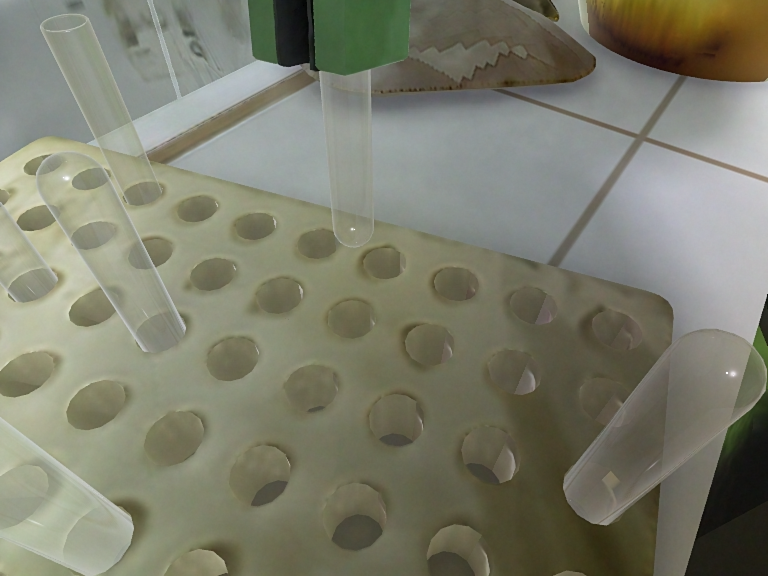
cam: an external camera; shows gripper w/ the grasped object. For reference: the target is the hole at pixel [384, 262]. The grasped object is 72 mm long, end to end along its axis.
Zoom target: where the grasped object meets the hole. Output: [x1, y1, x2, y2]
[230, 60, 460, 290]
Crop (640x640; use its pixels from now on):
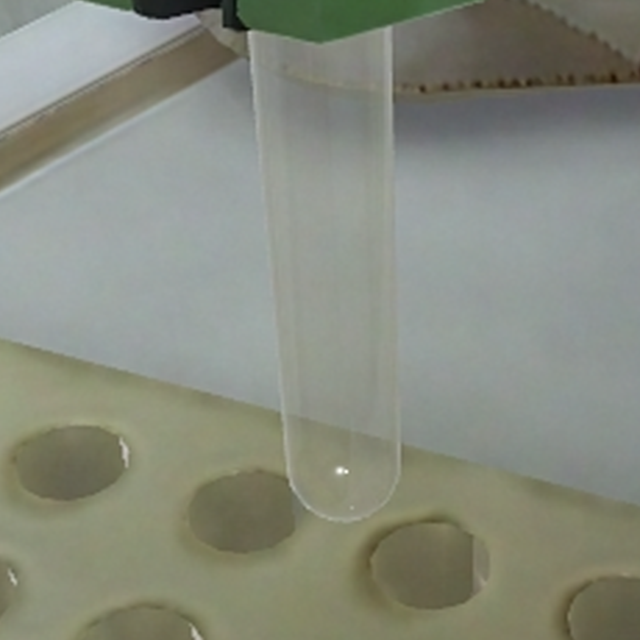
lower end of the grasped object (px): [346, 510]
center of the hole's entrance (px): [430, 564]
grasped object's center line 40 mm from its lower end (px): [324, 117]
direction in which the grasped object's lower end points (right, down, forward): [0.01, 0.75, 0.66]
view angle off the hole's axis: 44 deg
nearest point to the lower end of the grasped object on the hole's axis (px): [431, 541]
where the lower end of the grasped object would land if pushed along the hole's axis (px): [347, 533]

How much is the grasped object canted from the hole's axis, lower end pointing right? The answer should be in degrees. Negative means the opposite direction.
0

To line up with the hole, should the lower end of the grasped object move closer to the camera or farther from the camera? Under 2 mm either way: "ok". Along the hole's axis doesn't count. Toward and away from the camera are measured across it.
closer

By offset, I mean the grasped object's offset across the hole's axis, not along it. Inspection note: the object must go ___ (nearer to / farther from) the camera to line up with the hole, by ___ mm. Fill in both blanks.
Nearer to, 5 mm

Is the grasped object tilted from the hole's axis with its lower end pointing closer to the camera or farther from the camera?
closer
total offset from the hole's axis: 10 mm
